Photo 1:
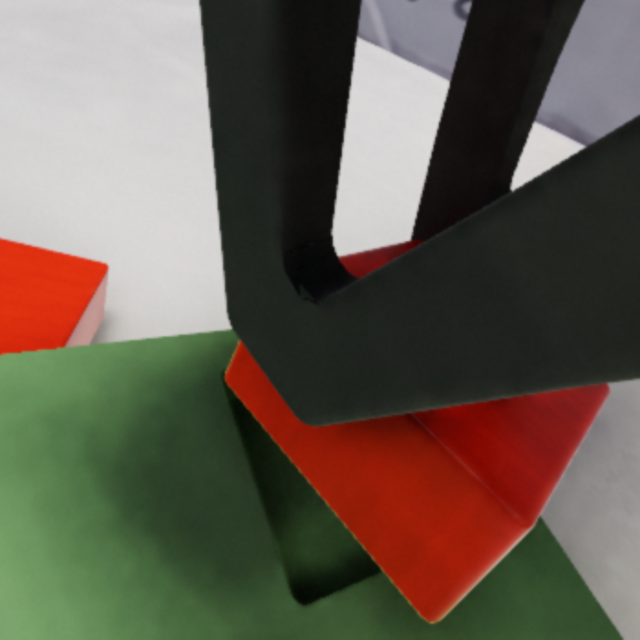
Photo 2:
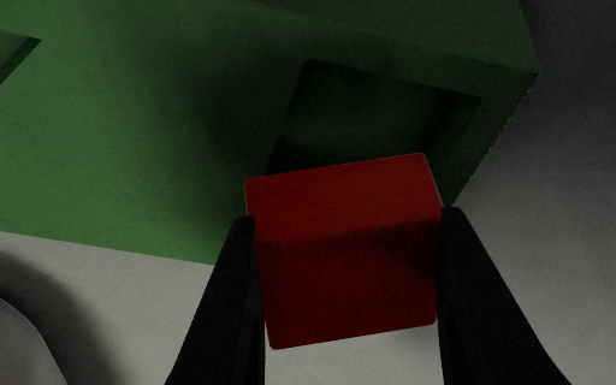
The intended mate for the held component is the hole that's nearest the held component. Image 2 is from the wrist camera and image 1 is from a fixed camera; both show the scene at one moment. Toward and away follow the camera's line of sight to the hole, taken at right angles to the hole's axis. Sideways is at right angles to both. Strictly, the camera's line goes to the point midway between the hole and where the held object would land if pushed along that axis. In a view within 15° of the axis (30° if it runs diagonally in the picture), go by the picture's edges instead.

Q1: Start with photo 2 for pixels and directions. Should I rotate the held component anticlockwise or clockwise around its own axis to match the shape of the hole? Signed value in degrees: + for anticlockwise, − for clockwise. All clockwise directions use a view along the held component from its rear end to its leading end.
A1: -20
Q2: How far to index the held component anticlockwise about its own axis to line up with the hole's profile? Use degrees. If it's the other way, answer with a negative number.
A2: -20
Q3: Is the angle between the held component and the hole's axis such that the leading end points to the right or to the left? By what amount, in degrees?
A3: left, 8°
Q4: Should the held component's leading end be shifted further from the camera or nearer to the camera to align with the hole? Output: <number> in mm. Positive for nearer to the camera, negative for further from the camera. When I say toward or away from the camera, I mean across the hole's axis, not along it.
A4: 4.6
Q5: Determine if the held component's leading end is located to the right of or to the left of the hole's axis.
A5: left
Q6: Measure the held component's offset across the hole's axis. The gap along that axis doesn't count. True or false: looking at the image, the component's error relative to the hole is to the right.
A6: False
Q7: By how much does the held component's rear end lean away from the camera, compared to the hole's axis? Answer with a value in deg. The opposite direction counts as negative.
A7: -1
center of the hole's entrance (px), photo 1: [357, 441]
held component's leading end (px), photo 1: [395, 425]
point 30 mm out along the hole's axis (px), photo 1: [443, 301]
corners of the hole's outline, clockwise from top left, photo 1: [218, 368], [394, 342], [503, 517], [296, 609]
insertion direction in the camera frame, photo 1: [-0.34, 0.77, 0.54]
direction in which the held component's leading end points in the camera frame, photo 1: [-0.41, 0.80, 0.43]
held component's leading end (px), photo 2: [337, 223]
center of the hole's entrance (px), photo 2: [366, 144]
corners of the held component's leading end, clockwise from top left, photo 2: [241, 176], [425, 149], [416, 261], [262, 285]
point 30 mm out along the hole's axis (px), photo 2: [376, 270]
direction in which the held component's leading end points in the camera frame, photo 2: [-0.15, -0.72, 0.68]
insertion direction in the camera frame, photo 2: [-0.01, -0.75, 0.66]
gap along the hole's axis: 15.6 mm
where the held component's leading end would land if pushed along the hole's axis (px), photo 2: [334, 162]
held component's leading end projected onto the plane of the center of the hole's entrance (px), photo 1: [352, 490]
